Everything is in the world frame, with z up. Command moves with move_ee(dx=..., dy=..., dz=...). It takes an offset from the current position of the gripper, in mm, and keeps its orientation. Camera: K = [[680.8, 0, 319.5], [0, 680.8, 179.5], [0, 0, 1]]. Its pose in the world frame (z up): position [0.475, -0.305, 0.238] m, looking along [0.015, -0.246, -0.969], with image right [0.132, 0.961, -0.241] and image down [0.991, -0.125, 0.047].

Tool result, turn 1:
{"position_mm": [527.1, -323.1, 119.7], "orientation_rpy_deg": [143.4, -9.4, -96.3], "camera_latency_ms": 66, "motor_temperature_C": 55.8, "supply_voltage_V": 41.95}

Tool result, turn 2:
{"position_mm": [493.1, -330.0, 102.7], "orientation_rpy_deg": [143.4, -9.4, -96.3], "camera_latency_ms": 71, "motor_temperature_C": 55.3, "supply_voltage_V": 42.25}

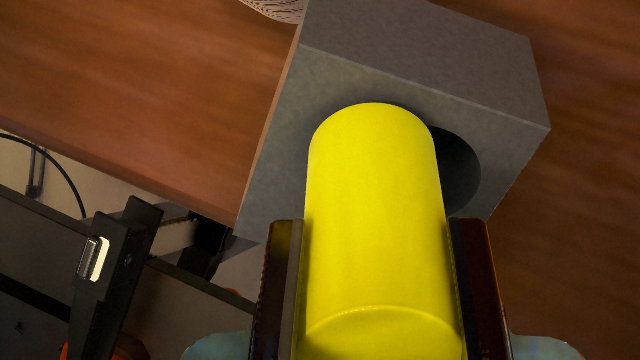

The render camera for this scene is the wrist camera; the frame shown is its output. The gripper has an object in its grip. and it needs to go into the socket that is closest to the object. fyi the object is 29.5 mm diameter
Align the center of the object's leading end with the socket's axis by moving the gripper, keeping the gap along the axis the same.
move_ee(dx=9.1, dy=8.4, dz=-7.2)
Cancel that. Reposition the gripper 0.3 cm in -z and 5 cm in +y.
move_ee(dx=0.0, dy=50.0, dz=-3.0)
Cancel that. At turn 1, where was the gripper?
[527.1, -323.1, 119.7]
